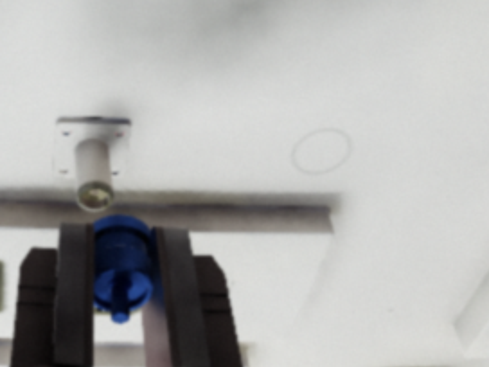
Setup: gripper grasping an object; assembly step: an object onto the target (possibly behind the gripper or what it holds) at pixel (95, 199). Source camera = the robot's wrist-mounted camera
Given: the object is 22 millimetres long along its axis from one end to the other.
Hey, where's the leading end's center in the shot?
(118, 237)
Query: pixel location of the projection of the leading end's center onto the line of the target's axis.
(98, 248)
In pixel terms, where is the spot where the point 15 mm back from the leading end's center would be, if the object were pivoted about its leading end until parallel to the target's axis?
(122, 296)
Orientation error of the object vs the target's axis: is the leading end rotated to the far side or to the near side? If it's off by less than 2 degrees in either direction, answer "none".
far side
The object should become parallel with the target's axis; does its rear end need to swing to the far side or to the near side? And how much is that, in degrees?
6 degrees to the far side
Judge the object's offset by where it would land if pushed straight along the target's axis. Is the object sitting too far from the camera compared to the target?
No
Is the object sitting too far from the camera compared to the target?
No
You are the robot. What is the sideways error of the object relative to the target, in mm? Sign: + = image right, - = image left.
+4.3 mm
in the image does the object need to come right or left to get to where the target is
left
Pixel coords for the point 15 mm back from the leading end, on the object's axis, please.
(120, 291)
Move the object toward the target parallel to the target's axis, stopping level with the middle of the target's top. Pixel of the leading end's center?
(114, 188)
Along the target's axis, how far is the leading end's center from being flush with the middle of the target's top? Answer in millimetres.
14.0 mm
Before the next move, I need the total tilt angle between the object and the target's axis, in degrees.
6
